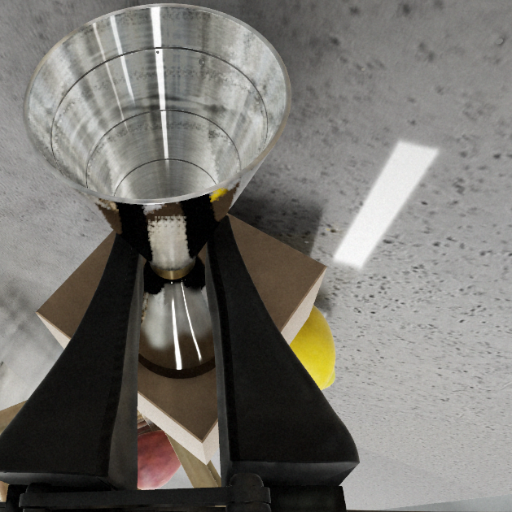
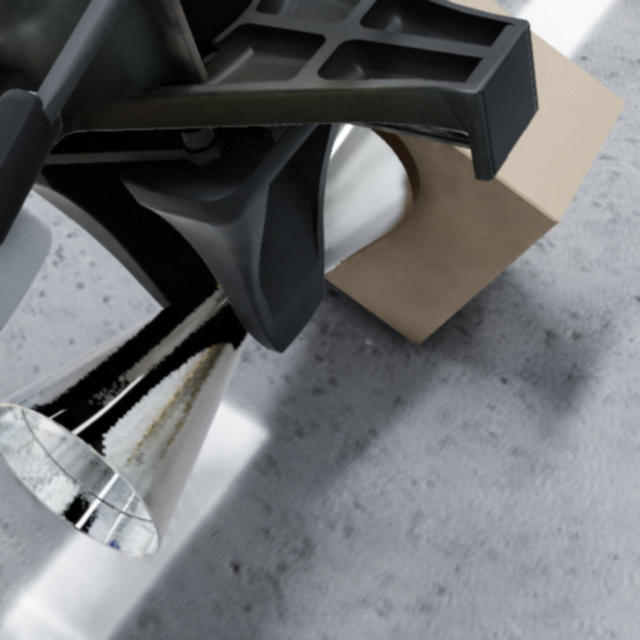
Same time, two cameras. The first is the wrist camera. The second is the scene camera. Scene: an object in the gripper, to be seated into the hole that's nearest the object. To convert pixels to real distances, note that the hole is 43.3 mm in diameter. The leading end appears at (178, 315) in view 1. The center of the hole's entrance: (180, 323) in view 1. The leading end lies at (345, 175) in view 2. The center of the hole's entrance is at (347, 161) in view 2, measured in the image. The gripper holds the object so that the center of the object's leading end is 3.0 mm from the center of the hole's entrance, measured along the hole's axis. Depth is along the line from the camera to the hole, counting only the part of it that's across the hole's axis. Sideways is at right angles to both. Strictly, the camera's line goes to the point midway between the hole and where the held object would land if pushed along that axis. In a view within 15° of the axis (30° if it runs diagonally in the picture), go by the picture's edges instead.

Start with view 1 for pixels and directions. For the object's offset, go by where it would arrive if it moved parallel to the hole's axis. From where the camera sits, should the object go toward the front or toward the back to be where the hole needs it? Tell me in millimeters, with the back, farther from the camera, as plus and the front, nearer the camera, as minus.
-2.1 mm
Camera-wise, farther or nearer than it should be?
Farther
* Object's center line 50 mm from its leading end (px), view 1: (172, 255)
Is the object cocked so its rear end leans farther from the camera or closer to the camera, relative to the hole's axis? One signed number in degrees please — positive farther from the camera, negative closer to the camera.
-4
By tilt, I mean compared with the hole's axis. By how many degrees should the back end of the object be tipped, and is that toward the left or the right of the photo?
2°, toward the left.
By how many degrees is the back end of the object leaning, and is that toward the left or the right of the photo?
2°, toward the right.
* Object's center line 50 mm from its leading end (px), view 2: (239, 294)
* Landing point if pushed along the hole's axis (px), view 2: (350, 168)
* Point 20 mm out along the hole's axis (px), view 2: (311, 211)
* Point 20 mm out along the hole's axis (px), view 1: (176, 300)
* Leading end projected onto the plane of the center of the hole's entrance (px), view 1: (179, 318)
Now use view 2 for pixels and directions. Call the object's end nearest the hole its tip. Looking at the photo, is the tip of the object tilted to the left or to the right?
To the right.
